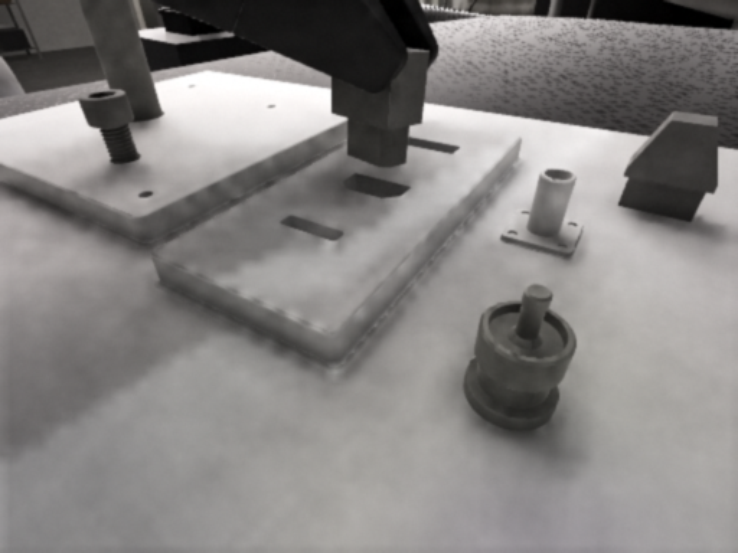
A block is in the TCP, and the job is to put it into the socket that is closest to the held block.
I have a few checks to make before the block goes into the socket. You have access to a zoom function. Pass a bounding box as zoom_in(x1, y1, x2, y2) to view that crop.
zoom_in(290, 70, 450, 230)
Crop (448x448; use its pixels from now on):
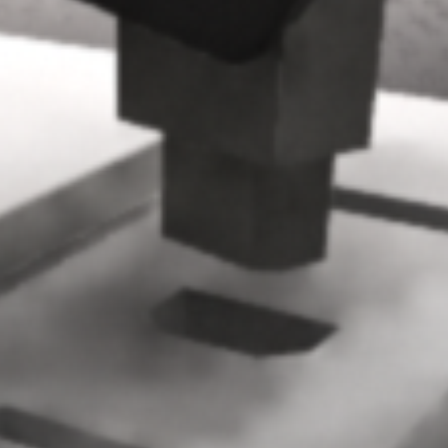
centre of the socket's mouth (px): [234, 323]
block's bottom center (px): [234, 245]
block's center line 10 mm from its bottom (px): [240, 136]
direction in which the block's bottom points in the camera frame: [-0.04, 0.84, 0.55]
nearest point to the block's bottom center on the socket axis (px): [234, 246]
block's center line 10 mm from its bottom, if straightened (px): [234, 138]
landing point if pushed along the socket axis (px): [235, 321]
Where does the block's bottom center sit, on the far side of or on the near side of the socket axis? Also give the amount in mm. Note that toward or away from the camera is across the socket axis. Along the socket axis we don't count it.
0 mm
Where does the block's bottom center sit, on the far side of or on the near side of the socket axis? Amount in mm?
0 mm
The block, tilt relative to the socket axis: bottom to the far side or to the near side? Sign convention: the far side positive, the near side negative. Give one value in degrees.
-4
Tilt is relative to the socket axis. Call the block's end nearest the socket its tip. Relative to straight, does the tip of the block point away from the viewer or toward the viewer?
toward
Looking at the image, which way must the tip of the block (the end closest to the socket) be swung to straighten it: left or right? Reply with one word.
right
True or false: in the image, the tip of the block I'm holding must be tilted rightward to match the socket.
True
